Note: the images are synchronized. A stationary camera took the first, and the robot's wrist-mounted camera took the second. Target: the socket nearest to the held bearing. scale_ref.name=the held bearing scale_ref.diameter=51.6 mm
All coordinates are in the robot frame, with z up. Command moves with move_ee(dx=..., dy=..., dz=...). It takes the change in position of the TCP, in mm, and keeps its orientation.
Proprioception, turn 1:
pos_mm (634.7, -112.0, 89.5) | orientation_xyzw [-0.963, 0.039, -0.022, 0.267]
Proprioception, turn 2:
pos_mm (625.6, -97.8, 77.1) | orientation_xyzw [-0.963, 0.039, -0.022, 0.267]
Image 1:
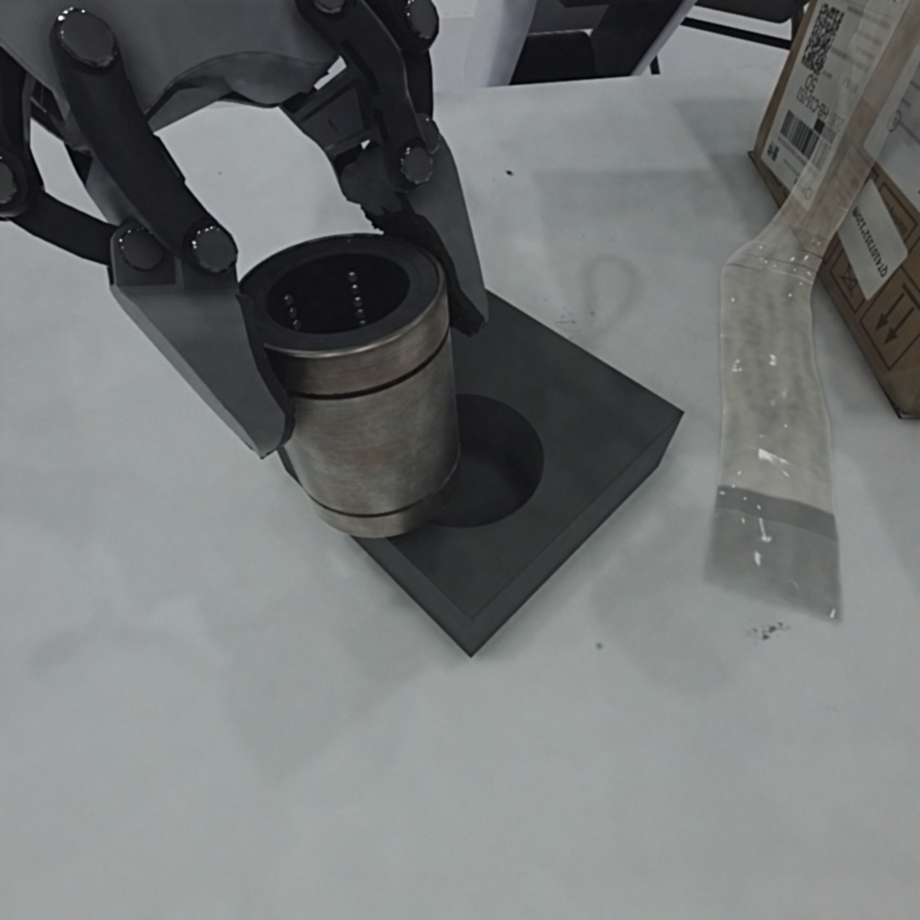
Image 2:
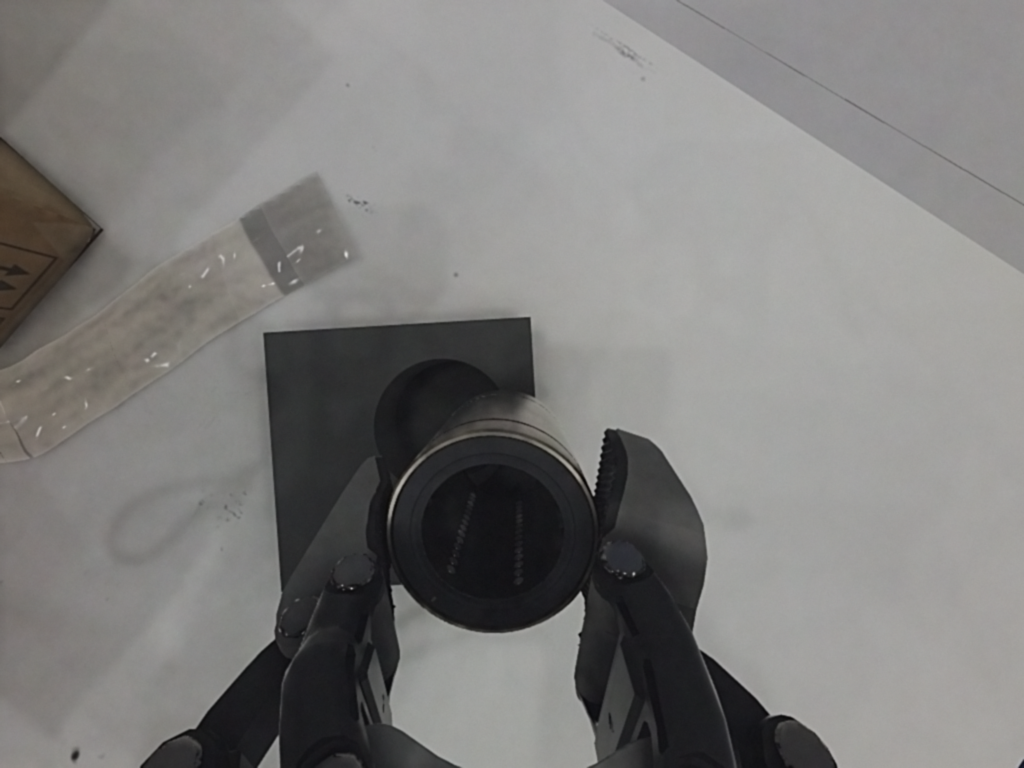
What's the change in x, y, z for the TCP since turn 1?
(-9.1, 14.2, -12.4)

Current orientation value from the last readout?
[-0.963, 0.039, -0.022, 0.267]

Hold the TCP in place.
move_ee(dx=0.0, dy=0.0, dz=0.0)

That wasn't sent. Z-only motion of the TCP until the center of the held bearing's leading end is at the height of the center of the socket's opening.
move_ee(dx=0.0, dy=0.0, dz=-3.5)
